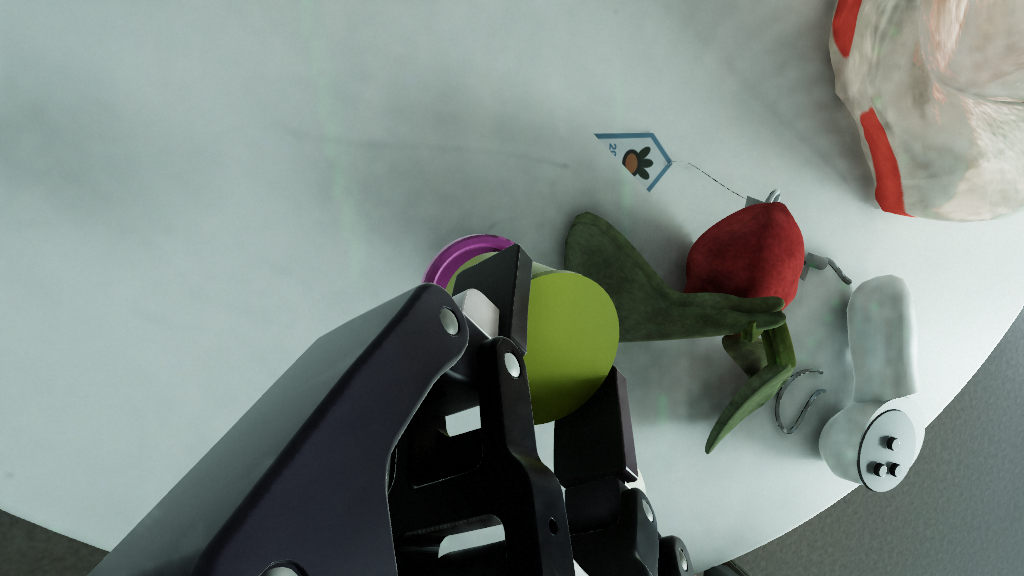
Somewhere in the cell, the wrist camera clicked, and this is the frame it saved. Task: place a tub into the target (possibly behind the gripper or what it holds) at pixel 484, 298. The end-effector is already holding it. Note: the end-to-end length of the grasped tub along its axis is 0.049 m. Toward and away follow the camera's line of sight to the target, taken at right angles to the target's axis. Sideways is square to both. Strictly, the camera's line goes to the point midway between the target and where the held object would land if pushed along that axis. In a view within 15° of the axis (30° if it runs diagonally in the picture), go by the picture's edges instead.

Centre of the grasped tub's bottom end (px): (489, 300)
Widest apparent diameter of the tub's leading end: 101 px
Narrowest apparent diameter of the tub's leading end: 87 px
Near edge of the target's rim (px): (437, 274)
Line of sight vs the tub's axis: 30 deg
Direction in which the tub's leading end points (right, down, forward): [-0.41, -0.30, 0.86]
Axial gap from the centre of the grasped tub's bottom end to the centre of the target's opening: 12.3 mm
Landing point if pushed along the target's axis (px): (478, 294)
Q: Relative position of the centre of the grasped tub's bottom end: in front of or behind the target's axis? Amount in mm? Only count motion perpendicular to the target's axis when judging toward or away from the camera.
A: 3.0 mm in front
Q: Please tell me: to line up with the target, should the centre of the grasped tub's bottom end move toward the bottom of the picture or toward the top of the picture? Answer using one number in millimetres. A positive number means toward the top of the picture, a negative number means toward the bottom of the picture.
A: -0.5
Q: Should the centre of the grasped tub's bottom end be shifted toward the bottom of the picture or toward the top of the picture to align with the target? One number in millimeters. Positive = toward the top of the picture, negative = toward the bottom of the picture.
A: -0.5
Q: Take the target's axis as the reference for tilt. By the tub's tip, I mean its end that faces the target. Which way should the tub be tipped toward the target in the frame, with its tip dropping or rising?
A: dropping
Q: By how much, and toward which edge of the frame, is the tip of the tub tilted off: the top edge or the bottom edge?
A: 6° toward the top edge
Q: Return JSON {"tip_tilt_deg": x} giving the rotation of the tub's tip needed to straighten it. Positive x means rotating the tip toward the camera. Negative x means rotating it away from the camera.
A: {"tip_tilt_deg": -6}
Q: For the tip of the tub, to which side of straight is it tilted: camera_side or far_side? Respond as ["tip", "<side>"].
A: ["tip", "camera_side"]
